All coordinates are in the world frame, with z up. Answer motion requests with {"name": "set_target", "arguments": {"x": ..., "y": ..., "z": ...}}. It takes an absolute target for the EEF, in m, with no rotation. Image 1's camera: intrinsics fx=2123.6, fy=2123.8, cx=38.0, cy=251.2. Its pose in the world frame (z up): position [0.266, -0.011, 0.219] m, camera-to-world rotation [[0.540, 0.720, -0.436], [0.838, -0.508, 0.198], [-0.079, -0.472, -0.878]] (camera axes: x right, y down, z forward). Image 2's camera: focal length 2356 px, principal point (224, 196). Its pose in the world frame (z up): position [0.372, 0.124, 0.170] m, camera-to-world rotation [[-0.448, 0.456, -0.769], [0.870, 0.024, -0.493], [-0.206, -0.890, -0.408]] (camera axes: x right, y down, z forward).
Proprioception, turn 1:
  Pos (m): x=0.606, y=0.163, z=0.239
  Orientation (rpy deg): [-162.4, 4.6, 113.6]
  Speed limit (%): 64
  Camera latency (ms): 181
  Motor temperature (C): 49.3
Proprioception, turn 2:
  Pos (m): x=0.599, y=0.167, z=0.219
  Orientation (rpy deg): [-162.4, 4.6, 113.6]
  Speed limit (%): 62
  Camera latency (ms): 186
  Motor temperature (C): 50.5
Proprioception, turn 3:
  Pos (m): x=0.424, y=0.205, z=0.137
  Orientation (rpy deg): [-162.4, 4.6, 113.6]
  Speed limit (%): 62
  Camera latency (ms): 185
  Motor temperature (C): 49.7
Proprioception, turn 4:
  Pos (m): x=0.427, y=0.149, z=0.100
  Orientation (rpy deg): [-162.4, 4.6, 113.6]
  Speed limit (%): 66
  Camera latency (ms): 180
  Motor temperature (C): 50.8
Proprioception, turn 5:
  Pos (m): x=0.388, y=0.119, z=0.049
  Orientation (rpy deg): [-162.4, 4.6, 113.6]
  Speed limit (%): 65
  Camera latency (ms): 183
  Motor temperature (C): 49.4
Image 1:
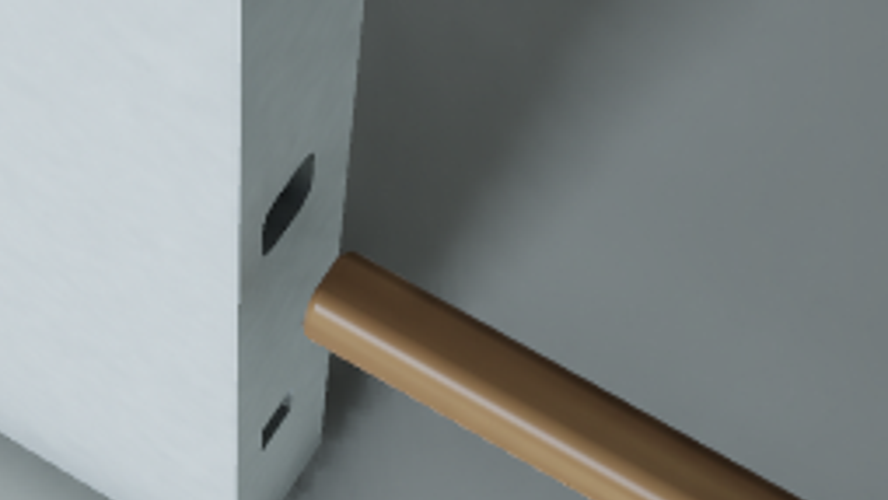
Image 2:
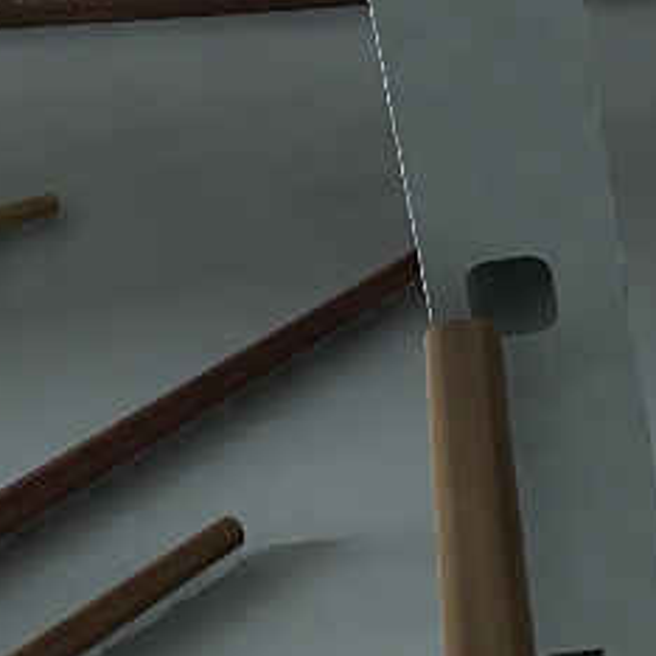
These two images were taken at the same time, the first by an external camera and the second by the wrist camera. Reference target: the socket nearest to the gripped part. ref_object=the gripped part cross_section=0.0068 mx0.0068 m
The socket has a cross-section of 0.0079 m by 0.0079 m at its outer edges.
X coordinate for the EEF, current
0.388 m

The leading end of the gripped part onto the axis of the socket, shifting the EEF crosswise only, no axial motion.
{"name": "set_target", "arguments": {"x": 0.386, "y": 0.123, "z": 0.050}}

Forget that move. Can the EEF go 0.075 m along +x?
{"name": "set_target", "arguments": {"x": 0.463, "y": 0.119, "z": 0.049}}

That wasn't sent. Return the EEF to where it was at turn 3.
{"name": "set_target", "arguments": {"x": 0.424, "y": 0.205, "z": 0.137}}
